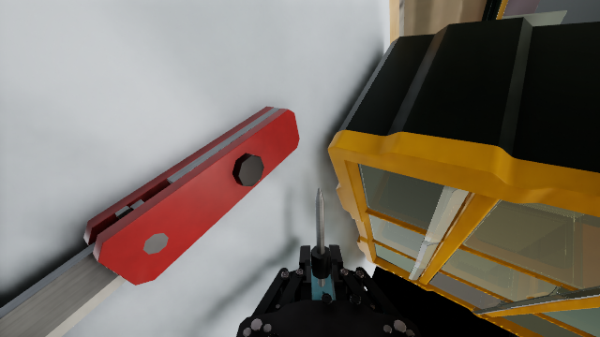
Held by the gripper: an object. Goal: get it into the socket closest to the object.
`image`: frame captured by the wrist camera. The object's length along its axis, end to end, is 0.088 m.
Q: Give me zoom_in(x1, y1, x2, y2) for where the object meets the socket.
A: zoom_in(270, 220, 380, 330)
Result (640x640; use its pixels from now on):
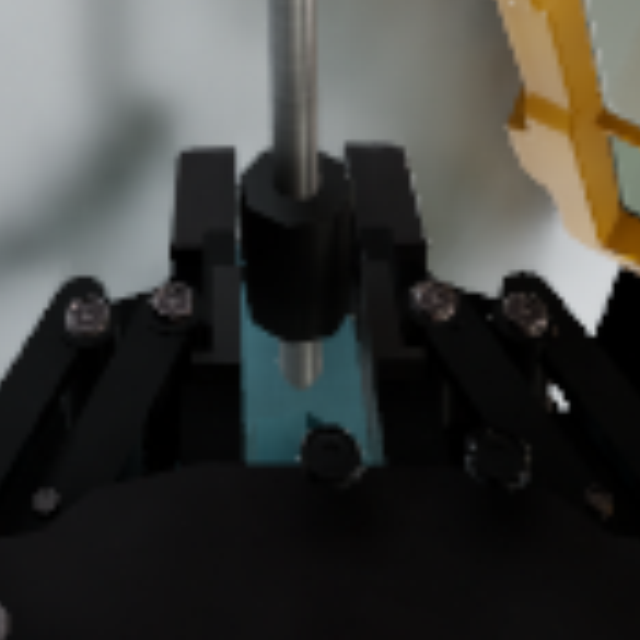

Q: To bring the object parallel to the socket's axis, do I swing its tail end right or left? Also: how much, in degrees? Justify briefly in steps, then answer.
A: Leading end at (300, 380)
50 mm back along its center line: (293, 87)
If it were straight, that would be at (299, 131)
The difference has a component of 5.7 px left
At about 8.31 px/mm, that's 5.7 / 8.31 = 0.7 mm
Its tail end leans asin(0.7 / 50) = 1° that way, so its leading end points right
Answer: 1° right

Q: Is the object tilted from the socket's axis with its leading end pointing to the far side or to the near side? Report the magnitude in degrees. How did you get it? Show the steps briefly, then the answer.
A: Leading end at (300, 380)
50 mm back along its center line: (293, 87)
If it were straight, that would be at (299, 131)
The difference has a component of 47.5 px to the far side
At about 6.42 px/mm, that's 47.5 / 6.42 = 7.4 mm
Its tail end leans asin(7.4 / 50) = 9° that way, so its leading end points to the near side
Answer: 9° to the near side

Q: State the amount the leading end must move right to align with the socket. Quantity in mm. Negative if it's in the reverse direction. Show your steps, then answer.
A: Leading end at (300, 380), socket at (295, 477)
Gap along the axis ≈ 12.4 mm
Pushed straight in, it lands at (300, 431)
Its miss has a component of 5.3 px right
Scale that way ≈ 7.14 px/mm
Offset = 5.3 / 7.14 = 0.7 mm
Answer: -0.7

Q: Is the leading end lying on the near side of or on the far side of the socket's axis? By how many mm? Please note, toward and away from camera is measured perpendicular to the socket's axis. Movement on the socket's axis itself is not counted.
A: 6.4 mm to the far side

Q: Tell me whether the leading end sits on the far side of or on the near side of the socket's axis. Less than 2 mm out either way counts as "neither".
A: far side

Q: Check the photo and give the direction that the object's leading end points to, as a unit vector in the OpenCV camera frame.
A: [0.05, 0.93, 0.36]

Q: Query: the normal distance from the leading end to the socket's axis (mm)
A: 6.4
